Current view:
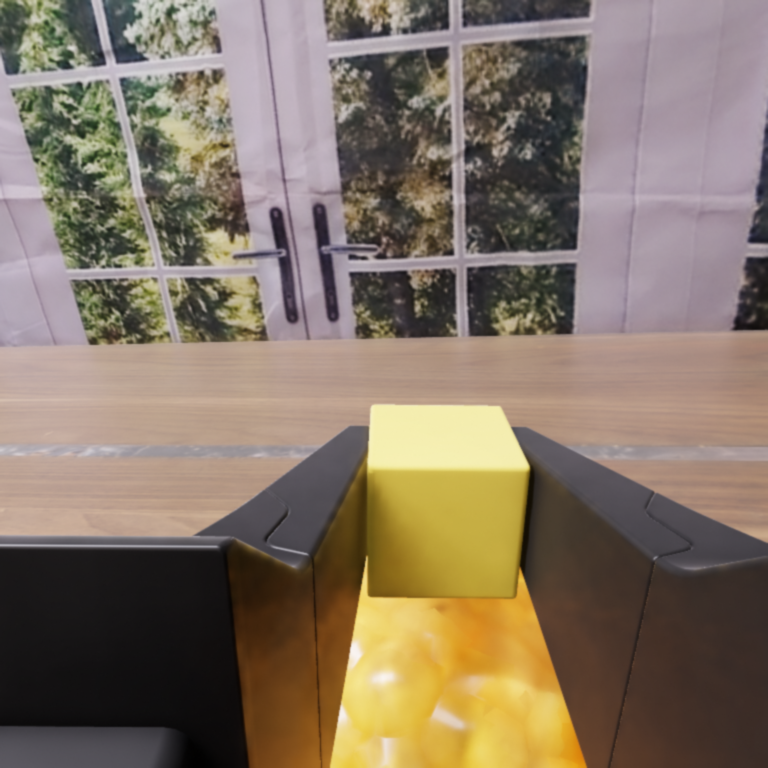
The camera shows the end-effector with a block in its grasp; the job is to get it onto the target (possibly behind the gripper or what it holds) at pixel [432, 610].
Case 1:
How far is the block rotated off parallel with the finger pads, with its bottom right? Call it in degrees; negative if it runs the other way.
0.0
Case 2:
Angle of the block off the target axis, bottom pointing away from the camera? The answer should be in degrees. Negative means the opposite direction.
-1.4
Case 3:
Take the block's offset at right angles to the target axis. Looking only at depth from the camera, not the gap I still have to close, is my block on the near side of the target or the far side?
It's on the near side.
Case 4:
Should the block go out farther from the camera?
Yes
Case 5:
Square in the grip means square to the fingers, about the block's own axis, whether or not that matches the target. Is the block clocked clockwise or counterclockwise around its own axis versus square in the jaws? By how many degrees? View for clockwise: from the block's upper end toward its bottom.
0.2° clockwise
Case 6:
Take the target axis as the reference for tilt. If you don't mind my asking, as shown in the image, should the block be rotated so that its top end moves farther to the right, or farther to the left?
Its top end should move 4.7° farther to the left.
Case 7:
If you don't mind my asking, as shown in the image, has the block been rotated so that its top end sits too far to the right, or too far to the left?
Its top end sits 4.7° too far to the right.
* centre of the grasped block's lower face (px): (436, 553)
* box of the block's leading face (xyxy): [367, 516, 517, 600]
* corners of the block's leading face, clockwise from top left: (370, 516), (492, 517), (517, 600), (367, 599)
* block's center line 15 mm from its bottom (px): (439, 481)
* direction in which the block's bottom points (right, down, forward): [-0.01, 0.94, 0.35]
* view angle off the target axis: 47.5°
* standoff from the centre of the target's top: 16.4 mm
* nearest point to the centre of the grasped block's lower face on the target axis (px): (428, 542)
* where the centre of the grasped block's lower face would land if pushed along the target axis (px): (439, 623)
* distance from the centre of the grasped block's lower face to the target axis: 3.8 mm
